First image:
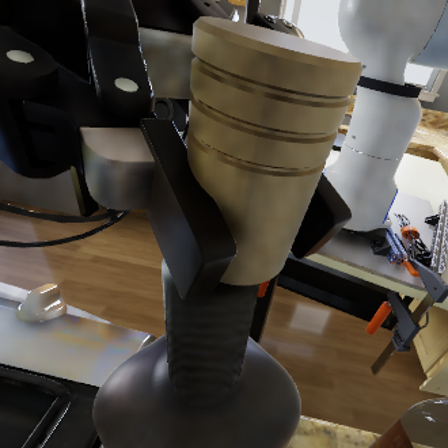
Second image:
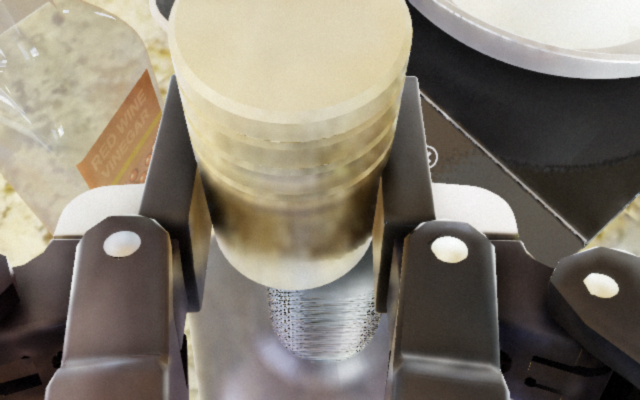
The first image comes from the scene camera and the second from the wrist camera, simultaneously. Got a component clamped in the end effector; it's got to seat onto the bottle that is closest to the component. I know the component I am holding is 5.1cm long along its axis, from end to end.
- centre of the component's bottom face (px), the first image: (236, 246)
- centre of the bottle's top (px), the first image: (213, 263)
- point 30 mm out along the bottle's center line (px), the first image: (221, 164)
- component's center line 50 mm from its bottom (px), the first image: (280, 45)
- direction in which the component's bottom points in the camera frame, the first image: [-0.21, 0.74, 0.64]
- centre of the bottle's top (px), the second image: (332, 225)
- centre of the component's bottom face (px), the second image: (294, 215)
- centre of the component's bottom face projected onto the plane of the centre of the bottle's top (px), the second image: (294, 224)
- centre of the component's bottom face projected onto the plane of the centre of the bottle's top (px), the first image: (235, 257)
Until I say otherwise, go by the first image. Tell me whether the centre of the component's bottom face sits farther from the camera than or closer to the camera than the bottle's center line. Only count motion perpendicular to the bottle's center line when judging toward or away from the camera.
farther
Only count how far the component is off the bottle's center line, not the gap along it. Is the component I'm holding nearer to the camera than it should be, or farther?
It's farther than it should be.
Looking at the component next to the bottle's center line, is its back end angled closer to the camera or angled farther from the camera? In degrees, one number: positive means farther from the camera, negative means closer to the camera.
-5
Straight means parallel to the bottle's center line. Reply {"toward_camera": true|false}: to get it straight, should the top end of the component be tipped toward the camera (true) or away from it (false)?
{"toward_camera": false}
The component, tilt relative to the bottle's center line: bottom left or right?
left
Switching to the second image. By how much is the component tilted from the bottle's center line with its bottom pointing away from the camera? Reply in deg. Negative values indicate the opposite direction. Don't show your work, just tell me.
-6
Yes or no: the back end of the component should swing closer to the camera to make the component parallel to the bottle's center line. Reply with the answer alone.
yes
